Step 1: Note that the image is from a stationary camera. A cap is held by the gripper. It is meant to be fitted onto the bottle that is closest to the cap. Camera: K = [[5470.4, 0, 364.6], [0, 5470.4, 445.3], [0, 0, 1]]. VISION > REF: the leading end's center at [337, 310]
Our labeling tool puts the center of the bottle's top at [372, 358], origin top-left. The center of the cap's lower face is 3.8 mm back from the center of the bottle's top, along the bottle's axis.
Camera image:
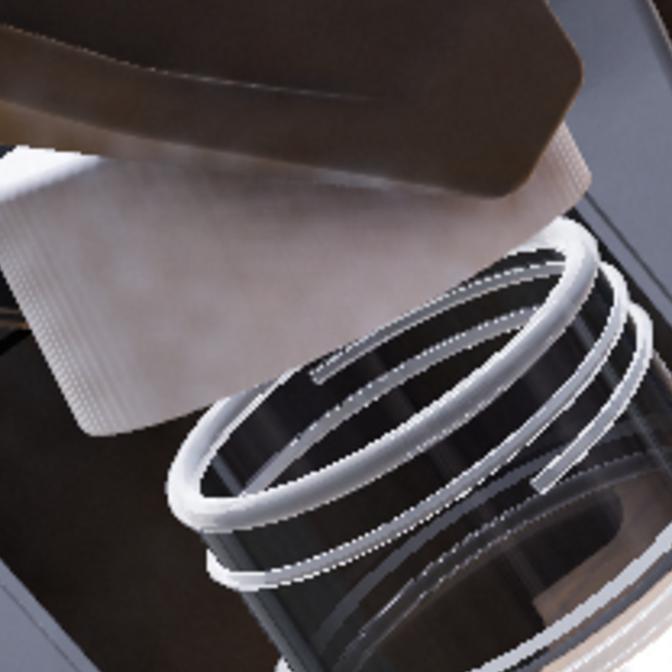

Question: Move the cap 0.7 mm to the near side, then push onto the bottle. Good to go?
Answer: No. Swing the cap's tail end 6° left and 8° to the near side, pivoting on its leading end. Then make that move, and slide it straight on.
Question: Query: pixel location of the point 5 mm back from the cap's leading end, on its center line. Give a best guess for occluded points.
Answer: [303, 242]
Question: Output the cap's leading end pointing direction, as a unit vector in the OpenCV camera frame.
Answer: [0.44, 0.88, 0.17]
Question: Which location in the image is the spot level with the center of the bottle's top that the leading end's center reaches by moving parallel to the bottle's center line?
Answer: [367, 357]
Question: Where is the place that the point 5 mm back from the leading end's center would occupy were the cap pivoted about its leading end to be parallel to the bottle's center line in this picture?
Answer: [297, 248]
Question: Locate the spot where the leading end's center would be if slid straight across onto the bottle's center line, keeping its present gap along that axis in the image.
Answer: [341, 311]
